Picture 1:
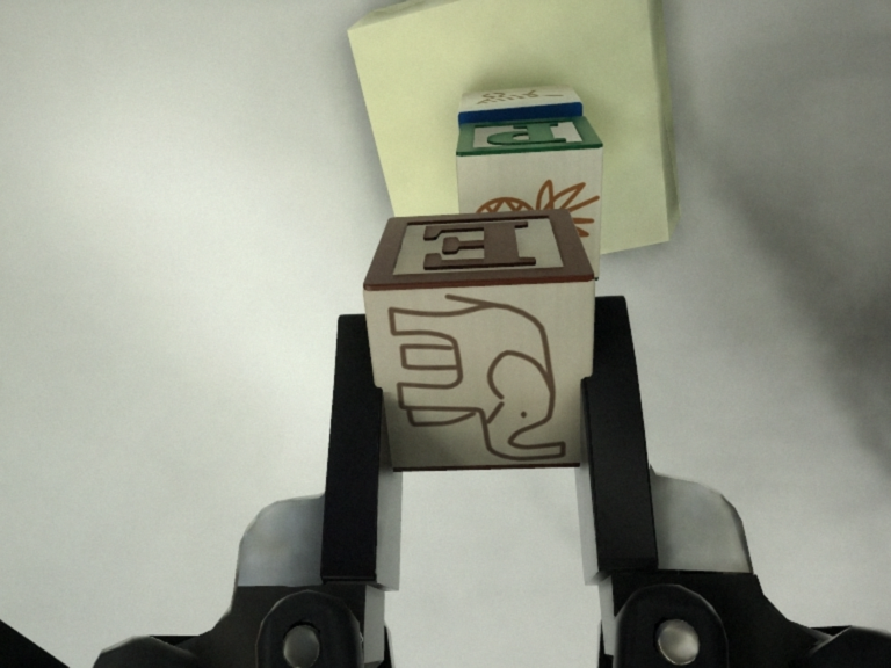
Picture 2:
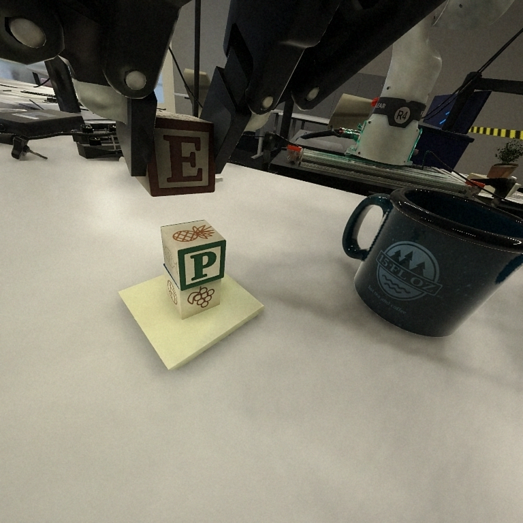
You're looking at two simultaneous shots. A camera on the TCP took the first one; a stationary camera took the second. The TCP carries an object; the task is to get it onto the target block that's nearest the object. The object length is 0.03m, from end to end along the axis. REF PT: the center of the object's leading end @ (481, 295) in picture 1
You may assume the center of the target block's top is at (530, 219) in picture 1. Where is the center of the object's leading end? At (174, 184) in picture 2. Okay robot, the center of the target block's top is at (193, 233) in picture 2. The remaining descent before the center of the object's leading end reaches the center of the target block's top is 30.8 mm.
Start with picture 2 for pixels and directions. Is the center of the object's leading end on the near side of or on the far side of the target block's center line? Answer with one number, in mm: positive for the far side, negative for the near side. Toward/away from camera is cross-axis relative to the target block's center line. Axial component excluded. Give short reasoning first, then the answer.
Picture 2: leading end at (174, 184), target block at (193, 233)
Picture 1: leading end at (481, 295), target block at (530, 219)
Let g be the gap along the axis, d the offset away from picture 2's camera, and s the offset to the right in picture 2
s ≈ -8.4 mm
In picture 2 it looks 23.7 mm out along the axis: 0.87 g + 0.49 d + 0.02 s = 23.7
In picture 1 it looks 11.2 mm out along the axis: 0.32 g - 0.83 d + 0.45 s = 11.2
Solving: g = 30.9 mm, d = -6.1 mm
=> -6.1
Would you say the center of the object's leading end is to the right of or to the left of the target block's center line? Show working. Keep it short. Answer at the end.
Leading end at (174, 184), target block at (193, 233)
Gap along the axis ≈ 30.8 mm
Pushed straight on, it lands at (178, 238)
Its miss has a component of 15.1 px left
Scale that way ≈ 1.79 px/mm
Offset = 15.1 / 1.79 = 8.4 mm
=> left
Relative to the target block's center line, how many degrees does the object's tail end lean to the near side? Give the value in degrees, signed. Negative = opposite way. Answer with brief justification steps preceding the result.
If it were straight, the object would be seen about 71° from end-on
It's seen about 73° from end-on
Its tail end leans 73 - 71 = 2° to the far side, so its leading end points to the near side
=> -2
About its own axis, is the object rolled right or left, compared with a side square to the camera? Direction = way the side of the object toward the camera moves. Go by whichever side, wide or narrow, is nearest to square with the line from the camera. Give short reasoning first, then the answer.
Across its leading end, its midline runs from (142, 186) to (202, 183)
Square to the camera, that would run from (141, 183) to (204, 186)
So it's rolled about 18° right
=> right
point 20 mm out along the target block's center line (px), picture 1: (536, 254)
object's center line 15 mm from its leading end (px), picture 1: (481, 334)
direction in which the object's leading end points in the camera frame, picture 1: [0.04, -0.45, 0.89]
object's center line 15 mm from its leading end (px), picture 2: (172, 152)
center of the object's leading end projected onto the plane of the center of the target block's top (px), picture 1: (482, 234)
